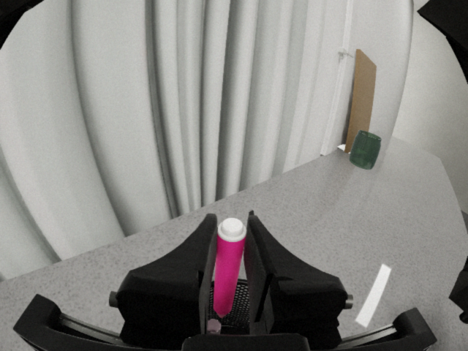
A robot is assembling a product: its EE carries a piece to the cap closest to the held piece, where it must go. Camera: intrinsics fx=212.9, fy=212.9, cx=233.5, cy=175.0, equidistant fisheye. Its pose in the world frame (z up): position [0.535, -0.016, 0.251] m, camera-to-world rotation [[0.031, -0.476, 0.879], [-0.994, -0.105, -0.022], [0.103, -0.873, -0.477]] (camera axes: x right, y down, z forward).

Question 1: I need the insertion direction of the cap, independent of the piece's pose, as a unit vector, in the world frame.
[0.00, 0.00, -1.00]
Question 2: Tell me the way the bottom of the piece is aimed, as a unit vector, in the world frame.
[0.01, -0.01, -1.00]
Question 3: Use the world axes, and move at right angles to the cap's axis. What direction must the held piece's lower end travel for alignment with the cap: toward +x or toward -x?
-x
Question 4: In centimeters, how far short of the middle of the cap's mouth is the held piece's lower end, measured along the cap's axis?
Unclear at this size: probably 1.3 to 3.6 cm. A closer look would help.
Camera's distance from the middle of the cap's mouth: 22.5 cm
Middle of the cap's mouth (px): [212, 325]
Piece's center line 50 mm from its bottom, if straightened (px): [225, 291]
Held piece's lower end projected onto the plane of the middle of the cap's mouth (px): [220, 323]
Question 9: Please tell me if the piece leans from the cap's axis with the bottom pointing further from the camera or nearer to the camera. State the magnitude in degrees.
0°
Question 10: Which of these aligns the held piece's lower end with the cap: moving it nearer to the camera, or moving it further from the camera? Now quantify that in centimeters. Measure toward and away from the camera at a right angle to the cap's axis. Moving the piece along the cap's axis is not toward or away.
Nearer, 0.4 cm
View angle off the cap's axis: 21°
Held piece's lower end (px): [221, 316]
